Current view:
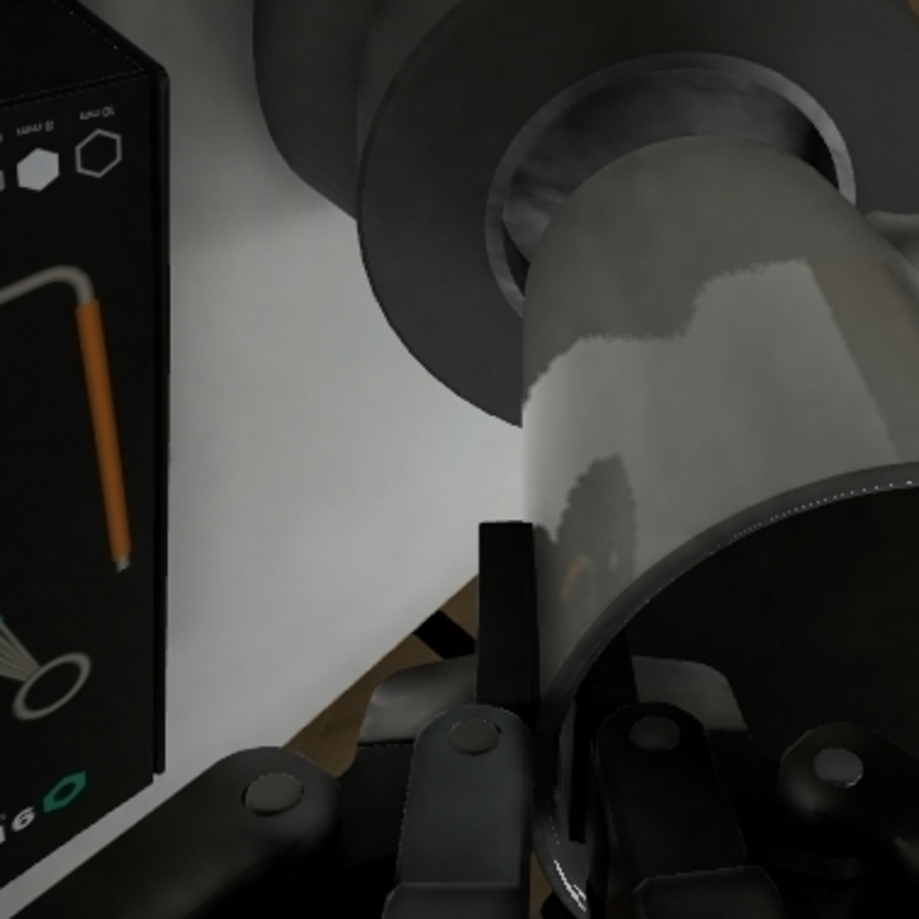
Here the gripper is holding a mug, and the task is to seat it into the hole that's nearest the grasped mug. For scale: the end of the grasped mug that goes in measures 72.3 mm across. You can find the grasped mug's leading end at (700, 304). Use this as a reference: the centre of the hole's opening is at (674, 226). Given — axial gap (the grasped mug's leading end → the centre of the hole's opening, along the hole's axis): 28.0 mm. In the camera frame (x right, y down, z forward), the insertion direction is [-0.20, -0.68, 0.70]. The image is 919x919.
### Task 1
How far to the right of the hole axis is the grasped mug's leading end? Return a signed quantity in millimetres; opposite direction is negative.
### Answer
1

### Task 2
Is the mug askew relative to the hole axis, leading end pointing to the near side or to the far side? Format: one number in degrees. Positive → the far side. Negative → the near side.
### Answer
12

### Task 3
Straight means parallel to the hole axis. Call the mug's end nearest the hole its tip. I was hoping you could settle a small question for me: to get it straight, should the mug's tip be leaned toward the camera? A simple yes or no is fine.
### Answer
Yes
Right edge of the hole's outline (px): (837, 177)
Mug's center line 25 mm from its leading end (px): (724, 363)
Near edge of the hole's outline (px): (630, 76)
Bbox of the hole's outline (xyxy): [502, 68, 838, 357]
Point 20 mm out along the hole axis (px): (690, 281)
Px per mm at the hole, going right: 4.7
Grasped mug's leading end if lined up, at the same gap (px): (697, 305)
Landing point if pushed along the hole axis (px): (677, 225)
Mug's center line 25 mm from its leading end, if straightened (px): (724, 386)
